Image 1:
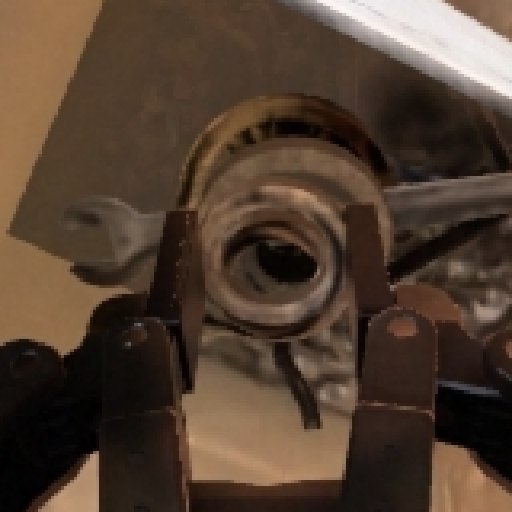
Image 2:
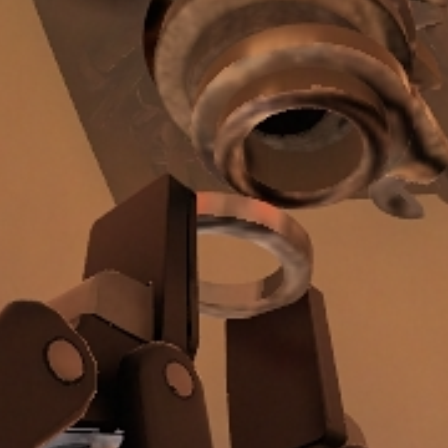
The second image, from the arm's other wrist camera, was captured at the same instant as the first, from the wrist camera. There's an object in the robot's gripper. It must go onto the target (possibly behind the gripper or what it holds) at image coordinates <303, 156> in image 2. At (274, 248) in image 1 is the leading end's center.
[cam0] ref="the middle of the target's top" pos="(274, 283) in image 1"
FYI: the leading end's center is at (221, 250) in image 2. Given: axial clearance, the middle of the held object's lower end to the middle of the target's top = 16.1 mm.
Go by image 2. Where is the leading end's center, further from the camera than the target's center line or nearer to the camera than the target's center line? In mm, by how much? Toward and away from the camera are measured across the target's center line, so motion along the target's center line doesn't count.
Further, 11.7 mm
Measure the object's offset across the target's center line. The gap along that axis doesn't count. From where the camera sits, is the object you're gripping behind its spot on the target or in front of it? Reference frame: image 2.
Behind
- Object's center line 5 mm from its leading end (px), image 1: (273, 258)
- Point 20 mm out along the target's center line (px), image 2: (302, 234)
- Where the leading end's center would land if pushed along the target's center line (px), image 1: (274, 218)
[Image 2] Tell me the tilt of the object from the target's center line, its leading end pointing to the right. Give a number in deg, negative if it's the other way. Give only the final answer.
1
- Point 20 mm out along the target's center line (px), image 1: (273, 325)
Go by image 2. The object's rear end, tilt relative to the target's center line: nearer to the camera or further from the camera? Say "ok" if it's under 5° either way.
ok
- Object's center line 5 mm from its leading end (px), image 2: (218, 271)
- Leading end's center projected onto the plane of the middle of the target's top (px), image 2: (228, 190)
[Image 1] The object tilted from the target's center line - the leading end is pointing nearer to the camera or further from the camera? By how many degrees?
Further, 1°
